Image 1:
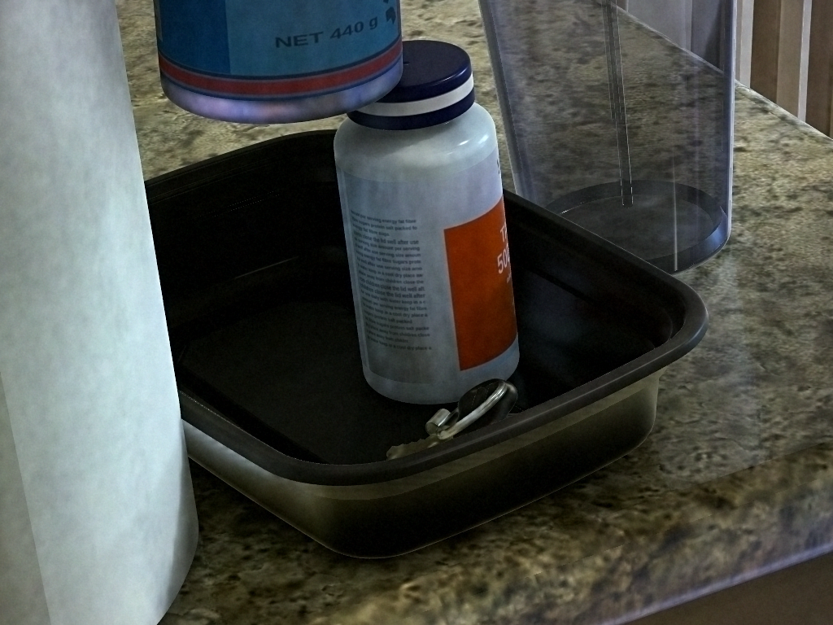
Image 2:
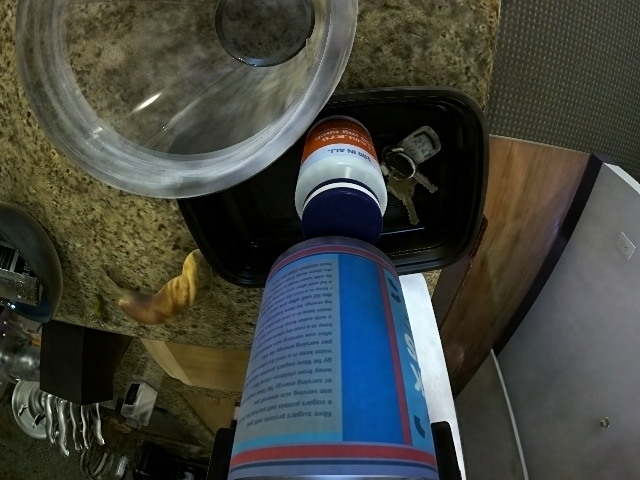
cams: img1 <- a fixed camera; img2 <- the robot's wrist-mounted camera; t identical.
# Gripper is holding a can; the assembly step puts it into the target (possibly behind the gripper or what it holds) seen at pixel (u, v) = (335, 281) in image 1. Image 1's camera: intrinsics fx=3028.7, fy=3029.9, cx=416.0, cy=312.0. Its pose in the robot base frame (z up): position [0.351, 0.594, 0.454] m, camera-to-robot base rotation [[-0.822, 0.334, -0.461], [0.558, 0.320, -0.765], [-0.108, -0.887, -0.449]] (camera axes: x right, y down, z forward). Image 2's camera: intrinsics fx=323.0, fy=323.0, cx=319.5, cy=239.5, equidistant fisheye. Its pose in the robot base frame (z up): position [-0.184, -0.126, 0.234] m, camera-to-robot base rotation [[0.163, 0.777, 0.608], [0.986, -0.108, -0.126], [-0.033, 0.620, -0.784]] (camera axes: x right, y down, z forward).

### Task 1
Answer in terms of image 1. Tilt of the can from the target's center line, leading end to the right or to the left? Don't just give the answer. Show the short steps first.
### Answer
Leading end at (282, 80)
20 mm back along its center line: (278, 17)
If it were straight, that would be at (273, 18)
The difference has a component of 4.3 px to the right
At about 3.38 px/mm, that's 4.3 / 3.38 = 1.3 mm
Its back end leans asin(1.3 / 20) = 4° that way, so its leading end points to the left
=> left

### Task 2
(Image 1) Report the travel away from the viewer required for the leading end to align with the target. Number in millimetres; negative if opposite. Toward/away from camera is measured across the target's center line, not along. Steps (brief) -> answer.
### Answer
Image 1: leading end at (282, 80), target at (335, 281)
Image 2: leading end at (333, 289), target at (331, 206)
Let g be the gap along the axis, d the offset away from image 1's camera, and s the offset to the right in image 1
s ≈ -7.8 mm
In image 1 it looks 61.4 mm out along the axis: 0.9 g + 0.44 d = 61.4
In image 2 it looks 1.3 mm across the axis (right is positive): -0.94 d + 0.35 s = 1.3
Solving: g = 70.3 mm, d = -4.3 mm
=> 4.3

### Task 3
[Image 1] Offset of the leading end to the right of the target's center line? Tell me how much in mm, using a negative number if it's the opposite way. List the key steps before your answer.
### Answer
Leading end at (282, 80), target at (335, 281)
Gap along the axis ≈ 70.4 mm
Pushed straight in, it lands at (311, 290)
Its miss has a component of 25.2 px to the left
Scale that way ≈ 3.23 px/mm
Offset = 25.2 / 3.23 = 7.8 mm
=> -7.8

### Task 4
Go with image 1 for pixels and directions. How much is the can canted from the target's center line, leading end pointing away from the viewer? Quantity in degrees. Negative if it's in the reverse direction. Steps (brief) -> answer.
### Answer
If it were straight, the can would be seen about 68° from end-on
It's seen about 69° from end-on
Its back end leans 69 - 68 = 1° away from the viewer, so its leading end points toward the viewer
=> -1
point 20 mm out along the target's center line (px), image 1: (328, 223)
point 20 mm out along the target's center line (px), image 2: (331, 222)
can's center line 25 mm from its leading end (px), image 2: (333, 324)
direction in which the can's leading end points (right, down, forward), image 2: [0.02, -0.57, 0.82]
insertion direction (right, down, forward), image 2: [0.03, -0.62, 0.78]
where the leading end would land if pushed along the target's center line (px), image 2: (333, 216)

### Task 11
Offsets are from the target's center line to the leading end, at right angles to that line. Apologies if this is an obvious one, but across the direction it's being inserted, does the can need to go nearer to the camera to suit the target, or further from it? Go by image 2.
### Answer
nearer

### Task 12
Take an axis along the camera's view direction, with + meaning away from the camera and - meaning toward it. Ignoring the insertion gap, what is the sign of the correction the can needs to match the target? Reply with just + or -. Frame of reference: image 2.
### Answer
-

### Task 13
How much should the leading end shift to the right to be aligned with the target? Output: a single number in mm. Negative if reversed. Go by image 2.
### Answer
-1.2
